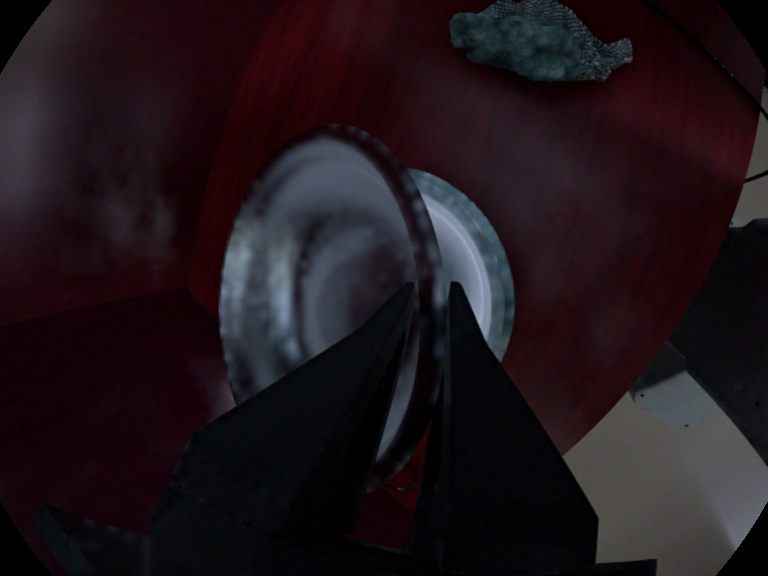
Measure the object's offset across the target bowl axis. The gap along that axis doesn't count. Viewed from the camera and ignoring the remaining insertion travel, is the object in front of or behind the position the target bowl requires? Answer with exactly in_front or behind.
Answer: in_front
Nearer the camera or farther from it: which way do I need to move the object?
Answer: Farther from it.
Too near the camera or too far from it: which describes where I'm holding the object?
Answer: Too near the camera.
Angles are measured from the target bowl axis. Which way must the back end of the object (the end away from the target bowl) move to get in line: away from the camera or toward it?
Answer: Toward it
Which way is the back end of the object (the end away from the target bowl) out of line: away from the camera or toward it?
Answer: Away from the camera
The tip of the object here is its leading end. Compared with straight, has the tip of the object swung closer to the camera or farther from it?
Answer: closer
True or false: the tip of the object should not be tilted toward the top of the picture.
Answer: False
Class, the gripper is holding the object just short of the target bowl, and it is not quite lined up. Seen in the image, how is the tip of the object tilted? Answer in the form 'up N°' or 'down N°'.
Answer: down 15°
